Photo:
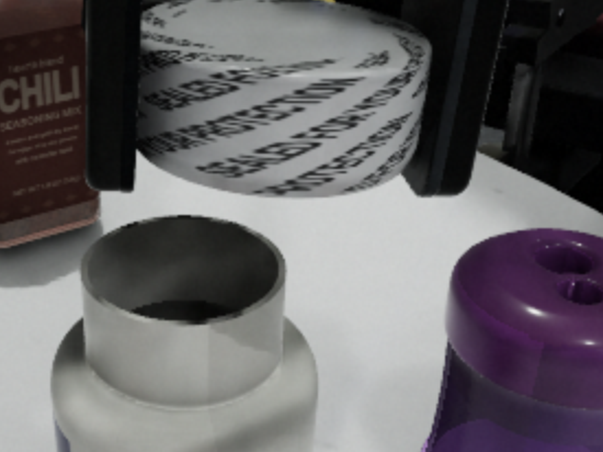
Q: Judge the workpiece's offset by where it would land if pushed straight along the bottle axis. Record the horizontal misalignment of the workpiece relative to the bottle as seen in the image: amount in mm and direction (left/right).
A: 13 mm right
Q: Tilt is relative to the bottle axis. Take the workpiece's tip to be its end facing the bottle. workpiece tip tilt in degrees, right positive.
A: -3
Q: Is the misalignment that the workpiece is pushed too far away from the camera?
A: No
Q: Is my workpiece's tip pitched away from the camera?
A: No.
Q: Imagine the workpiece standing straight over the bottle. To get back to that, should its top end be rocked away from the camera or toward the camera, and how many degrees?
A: Toward the camera, 3 degrees.
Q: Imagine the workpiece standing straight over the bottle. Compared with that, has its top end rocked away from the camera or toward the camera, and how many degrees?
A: Away from the camera, 3 degrees.
